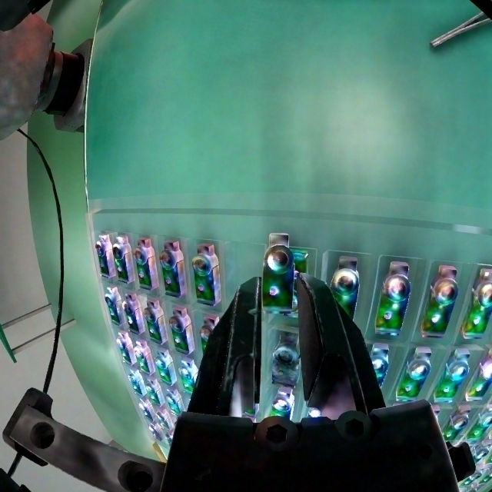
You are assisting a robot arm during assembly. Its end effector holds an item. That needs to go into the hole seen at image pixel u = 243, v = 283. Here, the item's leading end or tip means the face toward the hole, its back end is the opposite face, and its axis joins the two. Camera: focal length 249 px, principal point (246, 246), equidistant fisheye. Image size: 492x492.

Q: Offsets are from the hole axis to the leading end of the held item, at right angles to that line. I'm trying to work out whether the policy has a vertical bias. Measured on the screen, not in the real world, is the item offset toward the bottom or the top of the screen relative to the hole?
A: Top
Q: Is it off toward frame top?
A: Yes
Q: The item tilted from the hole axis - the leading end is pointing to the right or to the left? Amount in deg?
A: left, 20 degrees
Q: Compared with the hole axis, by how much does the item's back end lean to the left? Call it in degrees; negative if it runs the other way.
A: -20
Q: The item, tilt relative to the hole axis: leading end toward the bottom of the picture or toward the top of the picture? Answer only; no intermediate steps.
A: down
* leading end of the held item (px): (277, 271)
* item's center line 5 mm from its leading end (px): (278, 273)
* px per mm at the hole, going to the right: 1.9
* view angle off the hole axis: 33 degrees
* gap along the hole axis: 4.7 mm
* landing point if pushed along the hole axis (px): (280, 268)
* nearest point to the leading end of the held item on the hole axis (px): (239, 286)
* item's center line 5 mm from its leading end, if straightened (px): (274, 275)
